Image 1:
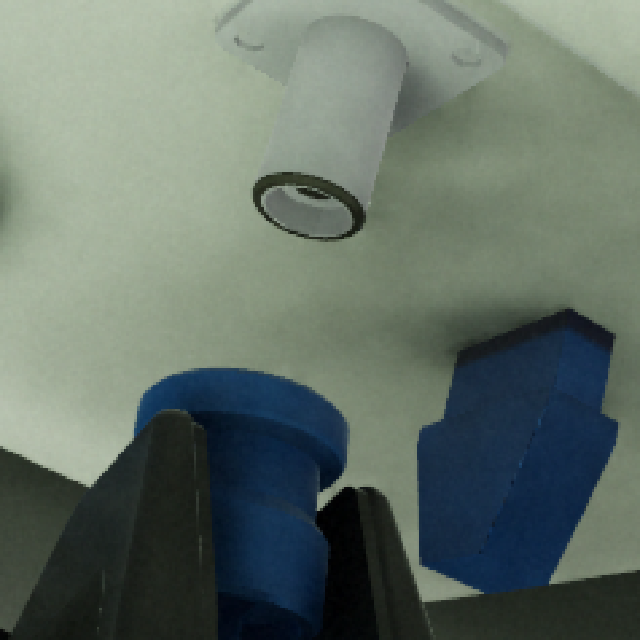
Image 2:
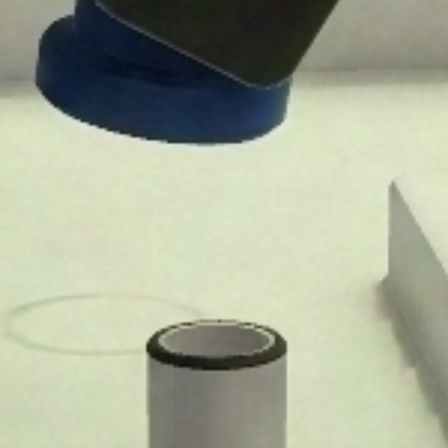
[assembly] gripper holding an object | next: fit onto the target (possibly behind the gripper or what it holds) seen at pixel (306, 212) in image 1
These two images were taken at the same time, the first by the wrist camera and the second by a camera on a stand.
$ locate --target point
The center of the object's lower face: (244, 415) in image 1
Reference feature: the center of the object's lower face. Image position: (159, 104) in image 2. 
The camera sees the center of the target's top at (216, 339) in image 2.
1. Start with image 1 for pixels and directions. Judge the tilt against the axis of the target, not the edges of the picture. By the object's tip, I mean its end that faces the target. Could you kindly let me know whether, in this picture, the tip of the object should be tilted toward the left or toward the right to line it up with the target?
The tip should be tilted toward the right.

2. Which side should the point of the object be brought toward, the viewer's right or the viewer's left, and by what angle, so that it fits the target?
The viewer's right, 8°

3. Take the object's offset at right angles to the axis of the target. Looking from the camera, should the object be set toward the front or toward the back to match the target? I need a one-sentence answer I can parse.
It should be set toward the front.

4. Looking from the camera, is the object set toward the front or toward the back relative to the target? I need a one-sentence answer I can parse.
It is set toward the back.

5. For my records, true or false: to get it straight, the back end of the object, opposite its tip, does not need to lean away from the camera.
False

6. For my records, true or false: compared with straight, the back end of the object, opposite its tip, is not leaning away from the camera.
True
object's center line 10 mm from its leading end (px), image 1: (225, 548)
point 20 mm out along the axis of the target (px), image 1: (229, 467)
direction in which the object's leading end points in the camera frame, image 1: [0.13, -0.83, 0.55]
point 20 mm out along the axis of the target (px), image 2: (215, 9)
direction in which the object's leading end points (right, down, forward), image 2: [-0.15, 0.93, 0.34]
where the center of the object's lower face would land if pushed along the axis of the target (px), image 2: (161, 349)
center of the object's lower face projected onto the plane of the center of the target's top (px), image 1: (299, 235)

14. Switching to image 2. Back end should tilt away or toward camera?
away

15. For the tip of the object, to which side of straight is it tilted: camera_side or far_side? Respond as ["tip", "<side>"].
["tip", "far_side"]
